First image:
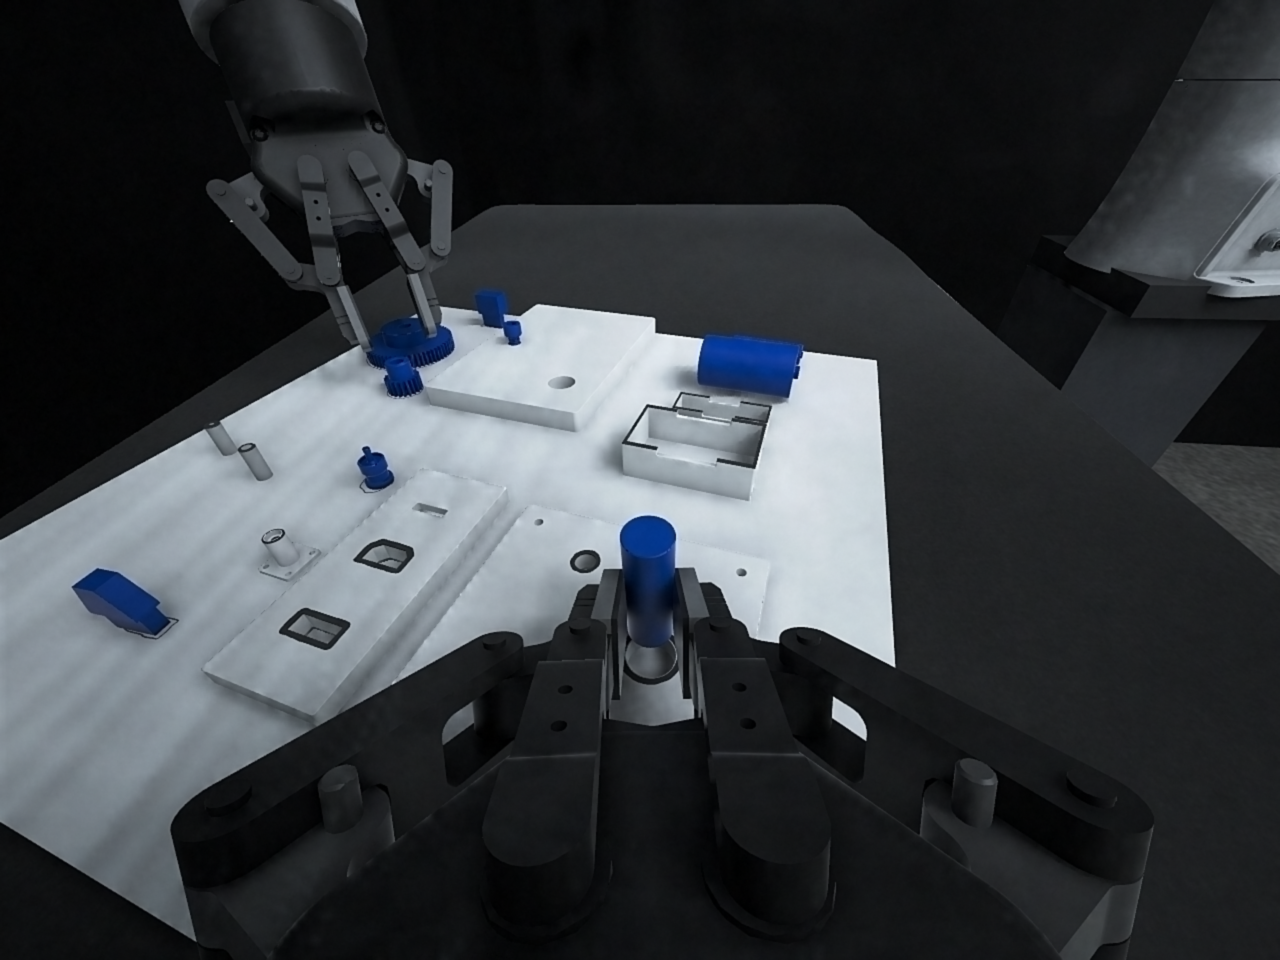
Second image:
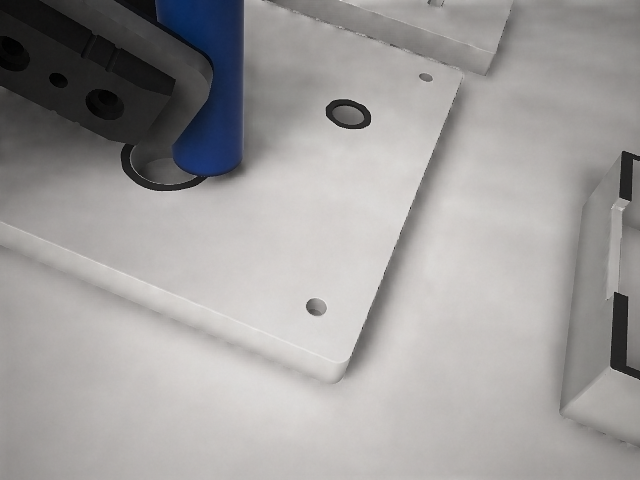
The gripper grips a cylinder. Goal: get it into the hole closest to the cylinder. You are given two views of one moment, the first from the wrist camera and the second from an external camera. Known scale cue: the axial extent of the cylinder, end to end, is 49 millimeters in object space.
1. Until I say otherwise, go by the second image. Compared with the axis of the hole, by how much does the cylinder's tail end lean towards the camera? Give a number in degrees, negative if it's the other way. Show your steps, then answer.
If it were straight, the cylinder would be seen about 47° from end-on
It's seen about 49° from end-on
Its tail end leans 49 - 47 = 2° farther from the camera, so its bottom points closer to the camera
Final answer: -2

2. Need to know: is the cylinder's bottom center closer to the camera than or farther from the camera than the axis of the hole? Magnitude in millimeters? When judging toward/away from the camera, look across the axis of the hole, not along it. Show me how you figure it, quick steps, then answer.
The second image: bottom at (208, 154), hole at (169, 157)
The first image: bottom at (650, 627), hole at (650, 654)
Let g be the gap along the axis, d the offset away from the second image's camera, and s the offset to the right in the second image
s ≈ 8.8 mm
In the second image it looks 0.6 mm out along the axis: 0.73 g + 0.68 d - 0.03 s = 0.6
In the first image it looks -0.2 mm across the axis (right is positive): -0.98 d - 0.19 s = -0.2
Solving: g = 2.6 mm, d = -1.5 mm
Final answer: Closer, 1.5 mm

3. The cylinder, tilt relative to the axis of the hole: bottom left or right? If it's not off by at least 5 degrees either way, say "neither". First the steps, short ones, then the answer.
Bottom at (208, 154)
30 mm back along its center line: (202, 35)
If it were straight, that would be at (211, 38)
The difference has a component of 9.0 px left
At about 5.32 px/mm, that's 9.0 / 5.32 = 1.7 mm
Its tail end leans asin(1.7 / 30) = 3° that way, so its bottom points right
Final answer: neither
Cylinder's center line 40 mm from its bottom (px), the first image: (648, 555)
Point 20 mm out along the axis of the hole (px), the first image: (650, 619)
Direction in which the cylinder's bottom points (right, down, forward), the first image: [0.03, 0.74, 0.68]
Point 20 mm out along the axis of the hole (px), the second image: (166, 85)
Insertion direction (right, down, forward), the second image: [-0.16, 0.64, 0.76]
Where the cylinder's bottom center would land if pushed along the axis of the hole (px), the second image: (208, 162)
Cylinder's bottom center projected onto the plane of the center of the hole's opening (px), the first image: (650, 631)

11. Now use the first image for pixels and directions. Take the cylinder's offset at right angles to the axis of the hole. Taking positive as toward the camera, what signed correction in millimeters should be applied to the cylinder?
+8.9 mm

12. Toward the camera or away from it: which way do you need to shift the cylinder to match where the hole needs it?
Toward
